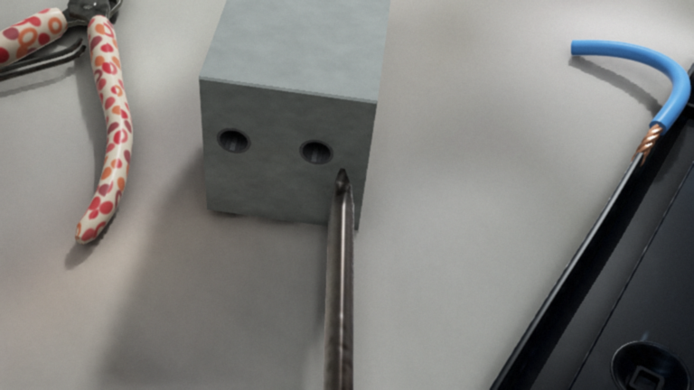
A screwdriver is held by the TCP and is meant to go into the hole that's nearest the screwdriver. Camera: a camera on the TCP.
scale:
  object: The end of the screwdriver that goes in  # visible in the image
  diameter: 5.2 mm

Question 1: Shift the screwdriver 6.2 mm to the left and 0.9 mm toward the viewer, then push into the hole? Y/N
No. Tilt the screwdriver's tail end 5 deg to the left and 5 deg away from the viewer, pivoting on its leading end. Then make that move, and guide it straight in.
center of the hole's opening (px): (316, 152)
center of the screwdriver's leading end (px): (342, 170)
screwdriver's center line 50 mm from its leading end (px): (338, 363)
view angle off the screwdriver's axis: 42 deg
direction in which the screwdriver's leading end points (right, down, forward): [0.01, -0.69, 0.73]
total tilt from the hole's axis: 7 deg
